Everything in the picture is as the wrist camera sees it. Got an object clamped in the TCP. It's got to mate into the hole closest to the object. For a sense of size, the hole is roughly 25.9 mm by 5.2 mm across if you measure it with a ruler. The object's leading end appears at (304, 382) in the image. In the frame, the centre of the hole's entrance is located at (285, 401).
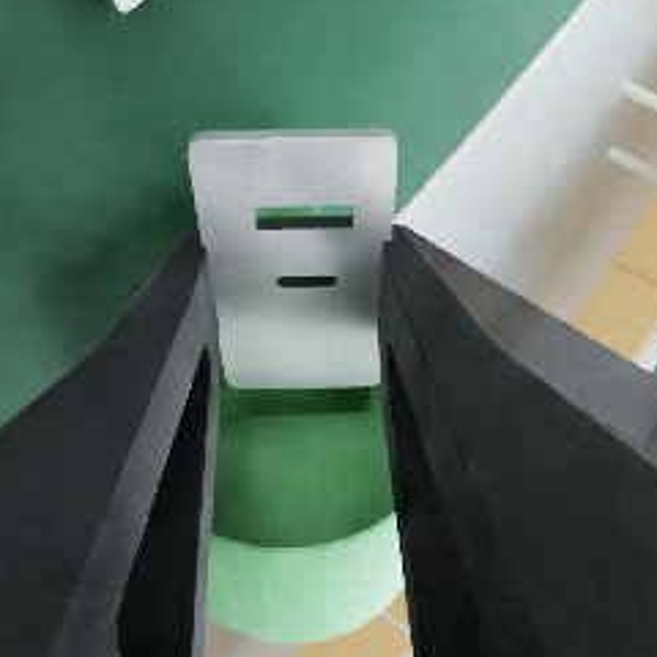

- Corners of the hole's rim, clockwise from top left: (200, 388), (369, 383), (372, 411), (198, 416)
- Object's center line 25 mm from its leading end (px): (299, 283)
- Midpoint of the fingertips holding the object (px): (296, 262)
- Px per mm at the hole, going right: 6.7
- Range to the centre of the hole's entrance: 13.4 cm
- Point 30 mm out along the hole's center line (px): (278, 280)
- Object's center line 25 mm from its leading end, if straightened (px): (302, 281)
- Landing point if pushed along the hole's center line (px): (304, 391)

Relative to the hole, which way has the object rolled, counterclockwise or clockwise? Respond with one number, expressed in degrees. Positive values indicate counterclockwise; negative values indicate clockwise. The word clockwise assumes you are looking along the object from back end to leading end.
-1

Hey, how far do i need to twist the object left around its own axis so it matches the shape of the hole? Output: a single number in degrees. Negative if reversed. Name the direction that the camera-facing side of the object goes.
-1

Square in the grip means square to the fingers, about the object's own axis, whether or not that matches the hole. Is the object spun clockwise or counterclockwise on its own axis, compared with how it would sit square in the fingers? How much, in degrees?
0°

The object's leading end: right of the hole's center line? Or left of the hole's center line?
Right

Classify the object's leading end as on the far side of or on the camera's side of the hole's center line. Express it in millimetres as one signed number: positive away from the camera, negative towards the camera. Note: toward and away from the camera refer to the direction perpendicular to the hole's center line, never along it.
1.6

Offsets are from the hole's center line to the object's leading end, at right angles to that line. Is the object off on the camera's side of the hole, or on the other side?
the other side
